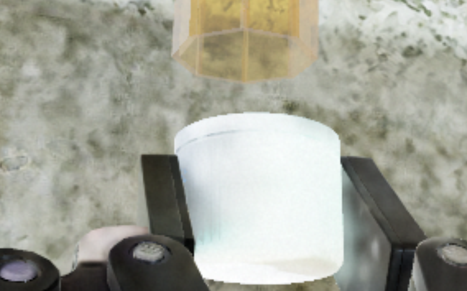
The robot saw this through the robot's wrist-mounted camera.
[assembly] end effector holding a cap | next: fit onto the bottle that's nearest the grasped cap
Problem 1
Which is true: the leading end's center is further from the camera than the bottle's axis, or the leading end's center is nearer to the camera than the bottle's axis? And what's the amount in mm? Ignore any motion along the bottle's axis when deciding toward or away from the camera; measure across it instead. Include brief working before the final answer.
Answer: Leading end at x=255, y=142, bottle at x=243, y=58
Gap along the axis ≈ 12.6 mm
Pushed straight on, it lands at x=256, y=82
Its miss has a component of 23.7 px further from the camera
Scale that way ≈ 1.97 px/mm
Offset = 23.7 / 1.97 = 12.0 mm
Answer: 12.0 mm further
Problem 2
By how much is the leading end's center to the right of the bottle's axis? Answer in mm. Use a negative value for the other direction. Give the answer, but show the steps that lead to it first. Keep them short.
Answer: Leading end at x=255, y=142, bottle at x=243, y=58
Gap along the axis ≈ 12.6 mm
Pushed straight on, it lands at x=256, y=82
Its miss has a component of 13.8 px to the right
Scale that way ≈ 5.26 px/mm
Offset = 13.8 / 5.26 = 2.6 mm
Answer: +2.6
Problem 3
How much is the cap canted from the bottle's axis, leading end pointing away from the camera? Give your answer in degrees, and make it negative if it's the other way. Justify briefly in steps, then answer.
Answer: If it were straight, the cap would be seen about 73° from end-on
It's seen about 69° from end-on
Its rear end leans 73 - 69 = 4° nearer to the camera, so its leading end points further from the camera
Answer: +4
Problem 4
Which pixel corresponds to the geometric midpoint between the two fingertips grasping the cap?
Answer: x=247, y=199
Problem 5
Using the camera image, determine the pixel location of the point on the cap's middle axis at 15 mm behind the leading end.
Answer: x=254, y=217
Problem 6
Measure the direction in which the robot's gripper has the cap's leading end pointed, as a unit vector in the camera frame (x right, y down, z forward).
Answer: [0.06, -0.93, 0.36]
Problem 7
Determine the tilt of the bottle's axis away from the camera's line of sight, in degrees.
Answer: 67
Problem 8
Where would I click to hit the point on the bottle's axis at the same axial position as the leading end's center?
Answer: x=241, y=122
